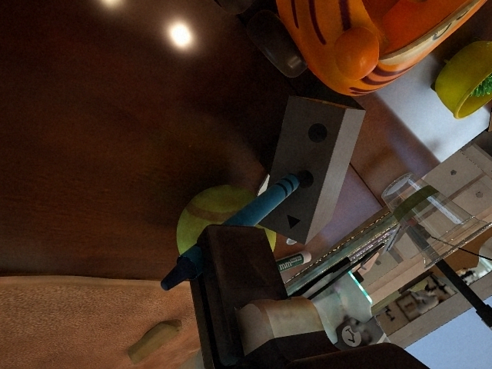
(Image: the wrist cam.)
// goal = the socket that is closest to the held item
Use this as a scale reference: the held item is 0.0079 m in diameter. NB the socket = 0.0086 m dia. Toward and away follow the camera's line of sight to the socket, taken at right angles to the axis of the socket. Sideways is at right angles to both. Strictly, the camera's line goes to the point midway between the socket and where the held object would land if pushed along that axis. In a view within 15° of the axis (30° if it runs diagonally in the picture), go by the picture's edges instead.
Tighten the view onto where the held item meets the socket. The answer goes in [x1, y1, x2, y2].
[240, 140, 340, 240]
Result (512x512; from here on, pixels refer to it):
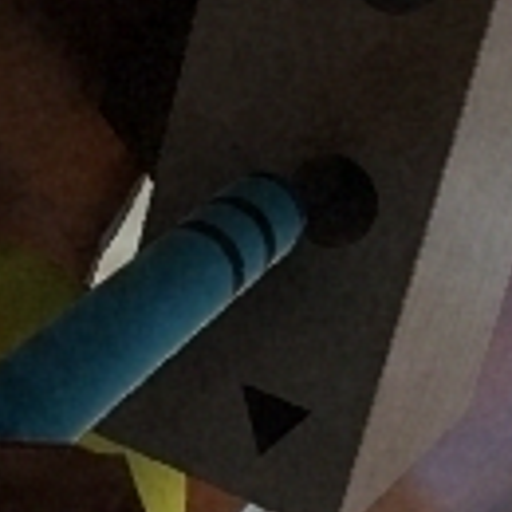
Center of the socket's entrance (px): (331, 201)
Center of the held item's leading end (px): (268, 209)
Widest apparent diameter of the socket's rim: 96 px
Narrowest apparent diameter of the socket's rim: 89 px
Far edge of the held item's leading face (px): (235, 223)
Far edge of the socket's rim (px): (290, 219)
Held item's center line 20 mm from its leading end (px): (165, 294)
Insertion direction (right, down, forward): [0.50, -0.17, 0.85]
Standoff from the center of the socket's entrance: 4 mm
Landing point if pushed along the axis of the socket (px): (282, 203)
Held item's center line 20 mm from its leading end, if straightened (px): (173, 250)
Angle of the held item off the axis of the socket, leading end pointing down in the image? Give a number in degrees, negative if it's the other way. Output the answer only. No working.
-8
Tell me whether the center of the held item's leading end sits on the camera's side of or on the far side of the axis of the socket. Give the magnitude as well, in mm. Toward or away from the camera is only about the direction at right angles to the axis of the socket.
4 mm to the far side
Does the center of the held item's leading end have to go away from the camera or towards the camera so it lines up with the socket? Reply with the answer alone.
Towards
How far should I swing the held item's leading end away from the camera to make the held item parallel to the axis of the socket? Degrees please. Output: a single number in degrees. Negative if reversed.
7
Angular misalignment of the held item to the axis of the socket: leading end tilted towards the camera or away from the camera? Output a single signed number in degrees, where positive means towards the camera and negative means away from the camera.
7
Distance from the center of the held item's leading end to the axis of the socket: 5 mm
